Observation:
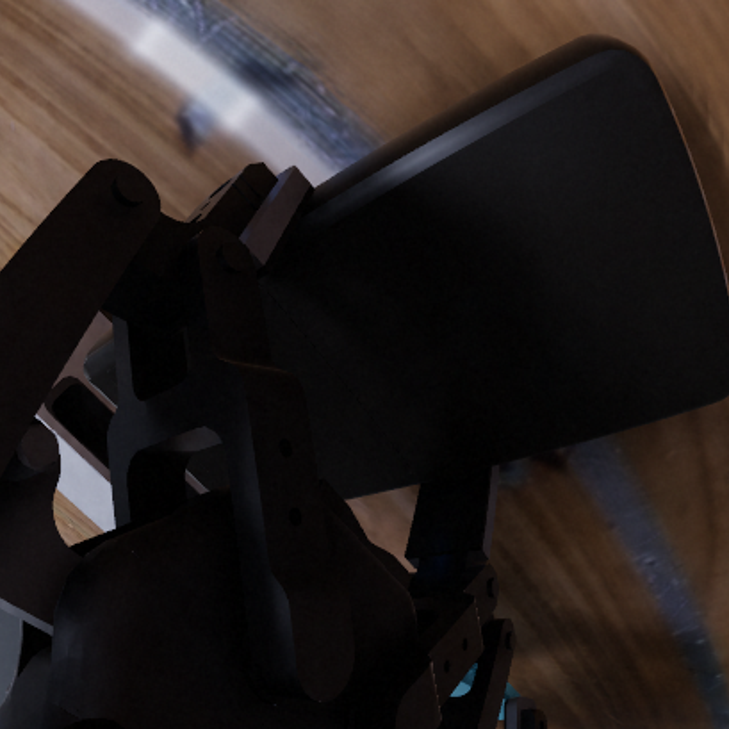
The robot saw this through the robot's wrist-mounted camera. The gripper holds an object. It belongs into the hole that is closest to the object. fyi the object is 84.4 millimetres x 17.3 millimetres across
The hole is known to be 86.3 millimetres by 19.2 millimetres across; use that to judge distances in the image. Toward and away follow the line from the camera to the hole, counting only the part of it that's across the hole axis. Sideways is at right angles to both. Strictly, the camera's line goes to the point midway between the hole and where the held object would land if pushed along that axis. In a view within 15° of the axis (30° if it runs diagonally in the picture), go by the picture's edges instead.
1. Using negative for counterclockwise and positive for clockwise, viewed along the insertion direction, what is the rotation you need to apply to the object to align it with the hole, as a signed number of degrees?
+8°

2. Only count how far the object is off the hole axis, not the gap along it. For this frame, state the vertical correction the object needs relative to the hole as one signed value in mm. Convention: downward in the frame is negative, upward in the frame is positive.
-5 mm

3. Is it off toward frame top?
Yes

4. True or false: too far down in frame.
False

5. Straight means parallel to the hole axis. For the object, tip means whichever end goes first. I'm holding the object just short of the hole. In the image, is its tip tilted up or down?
Up

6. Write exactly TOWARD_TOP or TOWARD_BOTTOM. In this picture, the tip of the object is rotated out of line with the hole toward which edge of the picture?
TOWARD_TOP
